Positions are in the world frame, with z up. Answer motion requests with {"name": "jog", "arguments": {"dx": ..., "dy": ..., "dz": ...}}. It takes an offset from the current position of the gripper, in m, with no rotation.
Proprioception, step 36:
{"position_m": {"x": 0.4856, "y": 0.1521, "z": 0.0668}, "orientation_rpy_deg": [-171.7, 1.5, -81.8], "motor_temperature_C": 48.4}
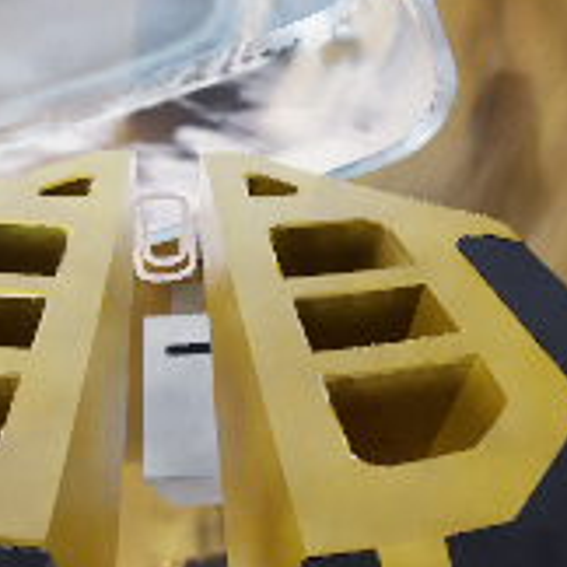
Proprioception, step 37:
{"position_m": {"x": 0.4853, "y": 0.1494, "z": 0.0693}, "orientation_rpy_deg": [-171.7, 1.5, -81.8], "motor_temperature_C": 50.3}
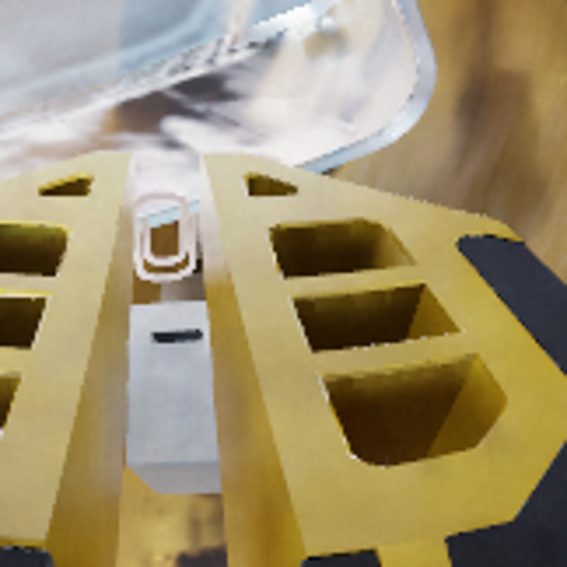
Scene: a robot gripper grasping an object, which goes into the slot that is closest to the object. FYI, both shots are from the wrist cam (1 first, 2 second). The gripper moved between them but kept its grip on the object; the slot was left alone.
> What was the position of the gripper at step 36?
{"x": 0.4856, "y": 0.1521, "z": 0.0668}
